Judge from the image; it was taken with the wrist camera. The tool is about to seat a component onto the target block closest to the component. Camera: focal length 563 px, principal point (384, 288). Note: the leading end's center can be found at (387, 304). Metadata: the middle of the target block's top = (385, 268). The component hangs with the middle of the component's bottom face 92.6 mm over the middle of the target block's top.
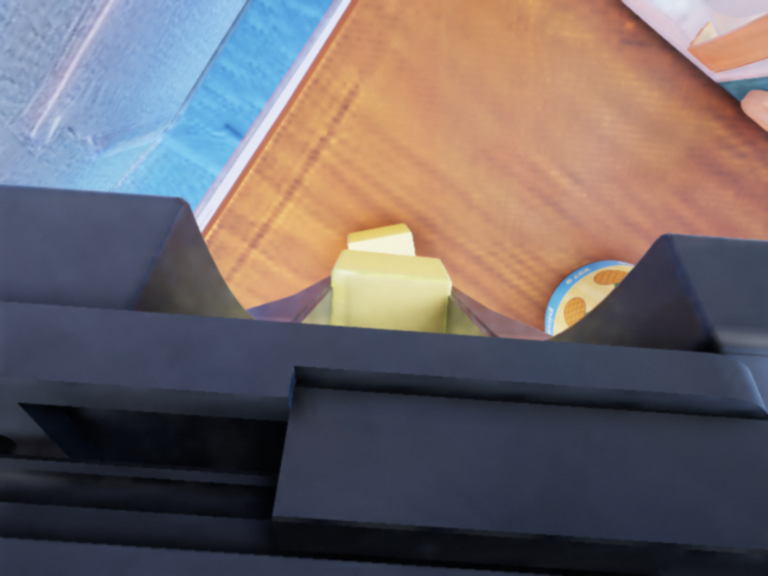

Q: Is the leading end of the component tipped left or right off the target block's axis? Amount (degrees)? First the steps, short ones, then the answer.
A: Leading end at (387, 304)
20 mm back along its center line: (387, 324)
If it were straight, that would be at (392, 325)
The difference has a component of 5.6 px left
At about 3.85 px/mm, that's 5.6 / 3.85 = 1.5 mm
Its rear end leans asin(1.5 / 20) = 4° that way, so its leading end points right
Answer: 4 degrees right

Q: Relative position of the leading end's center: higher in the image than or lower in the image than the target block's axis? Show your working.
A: Leading end at (387, 304), target block at (385, 268)
Gap along the axis ≈ 92.6 mm
Pushed straight on, it lands at (371, 247)
Its miss has a component of 20.5 px up in the image
Scale that way ≈ 2.16 px/mm
Offset = 20.5 / 2.16 = 9.5 mm
Answer: Higher

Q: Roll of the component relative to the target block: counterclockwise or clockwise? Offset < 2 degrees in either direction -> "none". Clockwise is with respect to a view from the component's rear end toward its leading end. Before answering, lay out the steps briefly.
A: Across its leading end, its midline runs from (338, 300) to (435, 308)
Matched to the target block, that would run from (339, 312) to (435, 296)
So it's rolled about 15° clockwise
Answer: Clockwise
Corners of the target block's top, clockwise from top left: (346, 243), (411, 231), (422, 291), (359, 304)
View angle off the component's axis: 15 degrees
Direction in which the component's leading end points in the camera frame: [0.00, -0.23, 0.97]
